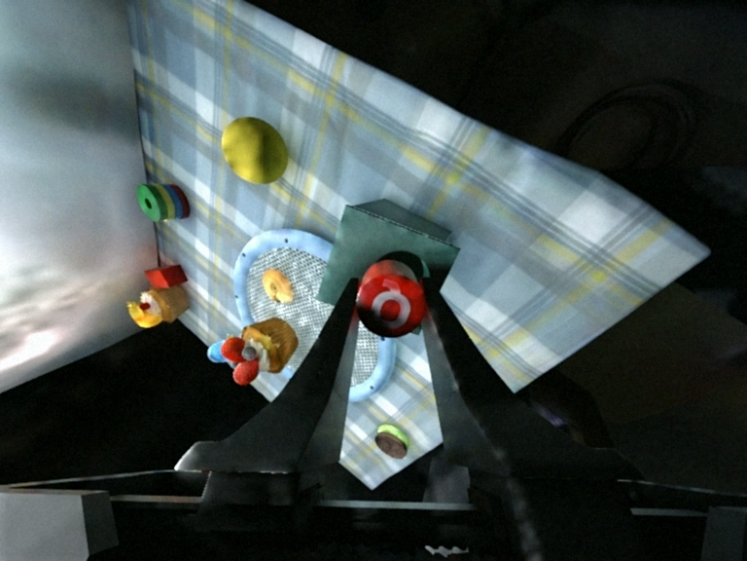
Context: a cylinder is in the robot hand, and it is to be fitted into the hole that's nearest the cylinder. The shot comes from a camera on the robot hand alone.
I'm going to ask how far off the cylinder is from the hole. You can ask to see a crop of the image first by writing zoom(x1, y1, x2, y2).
zoom(320, 230, 480, 390)
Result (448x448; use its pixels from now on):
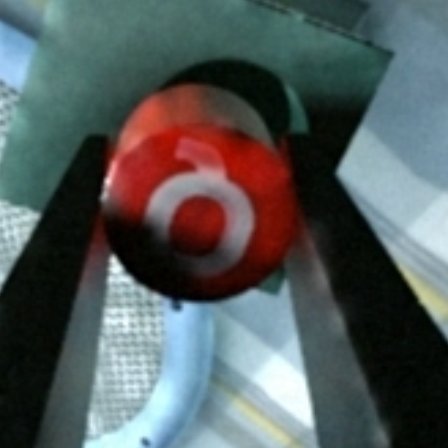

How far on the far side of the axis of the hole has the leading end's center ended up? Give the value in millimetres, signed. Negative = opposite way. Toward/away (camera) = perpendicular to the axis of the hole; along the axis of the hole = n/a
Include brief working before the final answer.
Leading end at [194, 158], hole at [223, 142]
Gap along the axis ≈ 1.2 mm
Pushed straight in, it lands at [193, 156]
Its miss has a component of 7.7 px further from the camera
Scale that way ≈ 4.92 px/mm
Offset = 7.7 / 4.92 = 1.6 mm
So: 1.6

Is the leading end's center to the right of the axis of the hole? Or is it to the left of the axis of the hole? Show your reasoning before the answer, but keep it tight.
Leading end at [194, 158], hole at [223, 142]
Gap along the axis ≈ 1.2 mm
Pushed straight in, it lands at [193, 156]
Its miss has a component of 31.7 px to the left
Scale that way ≈ 5.18 px/mm
Offset = 31.7 / 5.18 = 6.1 mm
So: left

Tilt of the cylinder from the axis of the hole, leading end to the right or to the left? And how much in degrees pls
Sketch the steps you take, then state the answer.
Leading end at [194, 158]
20 mm back along its center line: [197, 197]
If it were straight, that would be at [199, 196]
The difference has a component of 2.2 px to the left
At about 6.14 px/mm, that's 2.2 / 6.14 = 0.4 mm
Its rear end leans asin(0.4 / 20) = 1° that way, so its leading end points to the right
So: right, 1°

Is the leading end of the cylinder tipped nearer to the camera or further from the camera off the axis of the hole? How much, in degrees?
0°
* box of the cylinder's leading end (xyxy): [118, 83, 270, 228]
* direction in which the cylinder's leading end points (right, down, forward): [0.04, -0.29, 0.96]
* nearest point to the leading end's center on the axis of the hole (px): [223, 144]
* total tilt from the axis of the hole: 1°
